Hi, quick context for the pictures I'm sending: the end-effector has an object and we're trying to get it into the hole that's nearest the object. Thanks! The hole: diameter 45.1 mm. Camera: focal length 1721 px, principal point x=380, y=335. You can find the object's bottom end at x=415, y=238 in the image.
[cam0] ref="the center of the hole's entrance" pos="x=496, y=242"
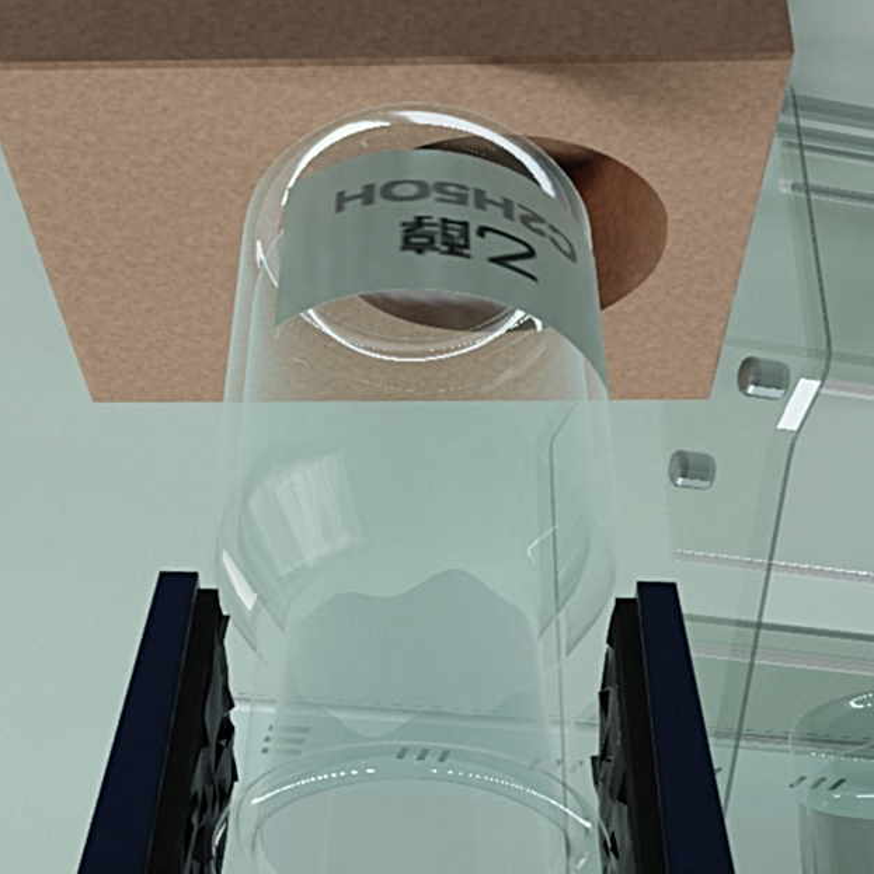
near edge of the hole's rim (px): x=498, y=134
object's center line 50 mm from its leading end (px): x=412, y=541
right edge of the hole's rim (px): x=669, y=241
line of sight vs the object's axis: 40°
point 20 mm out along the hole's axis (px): x=499, y=372
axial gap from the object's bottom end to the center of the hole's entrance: 5.3 mm
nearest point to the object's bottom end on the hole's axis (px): x=496, y=276

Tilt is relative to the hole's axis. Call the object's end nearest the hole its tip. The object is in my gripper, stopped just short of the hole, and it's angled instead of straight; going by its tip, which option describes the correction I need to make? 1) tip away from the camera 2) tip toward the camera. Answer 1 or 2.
2

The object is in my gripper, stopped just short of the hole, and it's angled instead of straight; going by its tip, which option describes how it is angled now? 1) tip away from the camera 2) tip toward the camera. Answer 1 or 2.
1

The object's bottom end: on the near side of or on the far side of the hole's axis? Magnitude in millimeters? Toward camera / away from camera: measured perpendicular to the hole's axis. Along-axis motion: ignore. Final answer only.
near side, 8.7 mm

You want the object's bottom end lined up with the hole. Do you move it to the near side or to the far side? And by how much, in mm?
far side, 8.7 mm

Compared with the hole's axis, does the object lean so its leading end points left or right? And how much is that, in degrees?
0°

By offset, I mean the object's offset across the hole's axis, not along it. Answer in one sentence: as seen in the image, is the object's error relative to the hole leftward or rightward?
Its error is leftward.

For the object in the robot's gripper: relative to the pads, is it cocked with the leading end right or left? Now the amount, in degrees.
left, 1°
